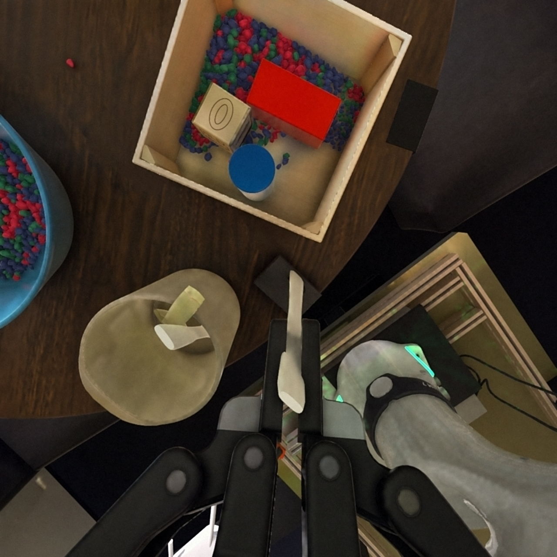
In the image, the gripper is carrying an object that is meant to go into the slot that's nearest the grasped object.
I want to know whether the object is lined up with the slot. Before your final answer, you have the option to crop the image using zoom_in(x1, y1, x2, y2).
zoom_in(250, 220, 350, 320)
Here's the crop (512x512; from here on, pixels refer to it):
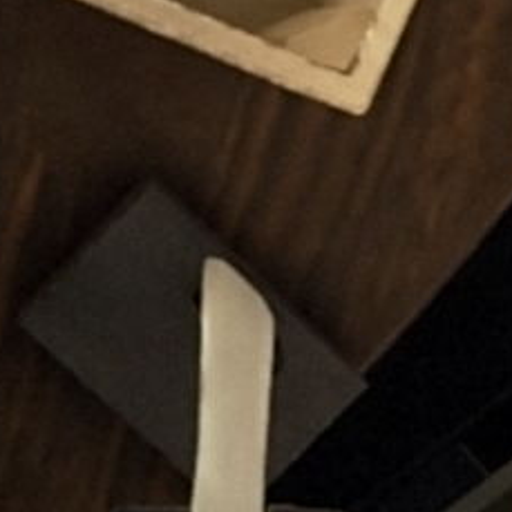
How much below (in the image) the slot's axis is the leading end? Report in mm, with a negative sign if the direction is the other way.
-7.8
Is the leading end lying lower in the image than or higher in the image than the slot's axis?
higher
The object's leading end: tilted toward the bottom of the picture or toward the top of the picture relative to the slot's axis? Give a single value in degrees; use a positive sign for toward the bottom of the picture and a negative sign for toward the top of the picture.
-1
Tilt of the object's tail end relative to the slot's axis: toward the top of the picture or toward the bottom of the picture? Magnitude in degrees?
down, 1 degree
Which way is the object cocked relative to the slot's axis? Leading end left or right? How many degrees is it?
right, 5 degrees
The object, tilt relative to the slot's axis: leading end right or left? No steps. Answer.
right
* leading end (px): (239, 285)
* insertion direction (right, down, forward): [-0.02, -0.19, 0.98]
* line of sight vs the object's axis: 12 degrees
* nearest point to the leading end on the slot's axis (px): (240, 332)
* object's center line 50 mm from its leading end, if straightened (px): (272, 355)
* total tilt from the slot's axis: 6 degrees
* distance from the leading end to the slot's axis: 7.8 mm
